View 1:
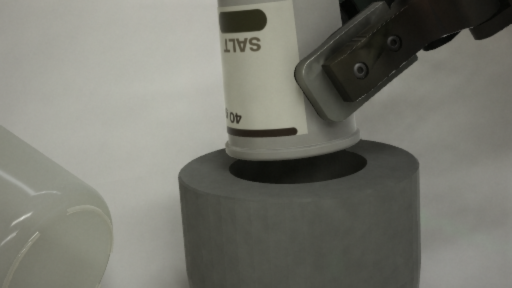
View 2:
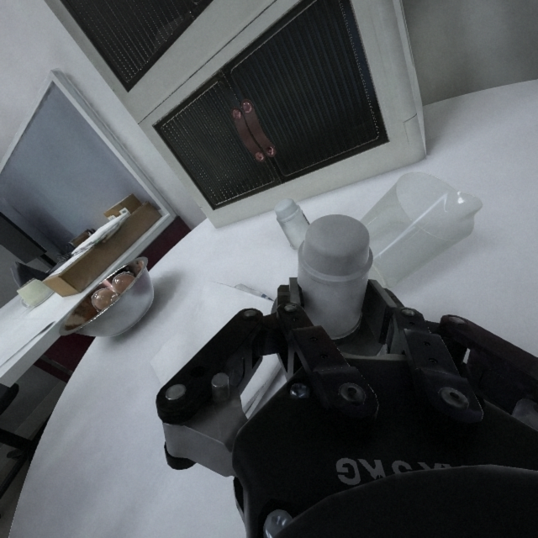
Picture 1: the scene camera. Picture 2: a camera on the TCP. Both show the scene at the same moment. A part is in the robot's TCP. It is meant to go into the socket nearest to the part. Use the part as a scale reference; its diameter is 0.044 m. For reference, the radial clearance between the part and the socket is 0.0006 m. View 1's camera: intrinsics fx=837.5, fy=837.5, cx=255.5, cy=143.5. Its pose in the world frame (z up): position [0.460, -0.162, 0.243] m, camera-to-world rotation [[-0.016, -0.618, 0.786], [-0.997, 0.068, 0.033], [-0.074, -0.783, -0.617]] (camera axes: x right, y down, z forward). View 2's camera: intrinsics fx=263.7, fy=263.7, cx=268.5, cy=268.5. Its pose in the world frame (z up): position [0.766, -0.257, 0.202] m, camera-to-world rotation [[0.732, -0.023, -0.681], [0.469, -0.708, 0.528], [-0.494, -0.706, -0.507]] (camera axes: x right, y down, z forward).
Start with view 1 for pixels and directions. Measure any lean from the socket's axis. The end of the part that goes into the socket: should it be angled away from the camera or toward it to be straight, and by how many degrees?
Away from the camera, 2.7°
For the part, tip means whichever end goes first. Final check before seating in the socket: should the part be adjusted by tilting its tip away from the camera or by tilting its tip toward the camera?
It should be adjusted by tilting its tip 2.7° away from the camera.
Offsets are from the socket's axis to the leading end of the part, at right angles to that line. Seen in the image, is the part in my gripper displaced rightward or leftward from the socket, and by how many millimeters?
Leftward, 1.1 mm
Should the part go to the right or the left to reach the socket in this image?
The right
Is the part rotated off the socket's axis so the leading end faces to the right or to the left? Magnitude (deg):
right, 2.5°
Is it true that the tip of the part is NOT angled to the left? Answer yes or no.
yes
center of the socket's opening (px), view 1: (297,164)
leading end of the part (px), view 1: (293,146)
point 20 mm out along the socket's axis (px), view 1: (294,104)
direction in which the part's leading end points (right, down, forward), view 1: [0.11, 0.98, 0.18]
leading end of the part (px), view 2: (327,309)
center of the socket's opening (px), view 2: (326,315)
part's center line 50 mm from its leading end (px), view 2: (334,258)
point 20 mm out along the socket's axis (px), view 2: (326,299)
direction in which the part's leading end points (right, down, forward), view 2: [0.08, 0.66, 0.75]
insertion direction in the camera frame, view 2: [0.15, 0.64, 0.75]
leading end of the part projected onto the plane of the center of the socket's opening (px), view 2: (326,314)
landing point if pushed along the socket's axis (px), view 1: (294,164)
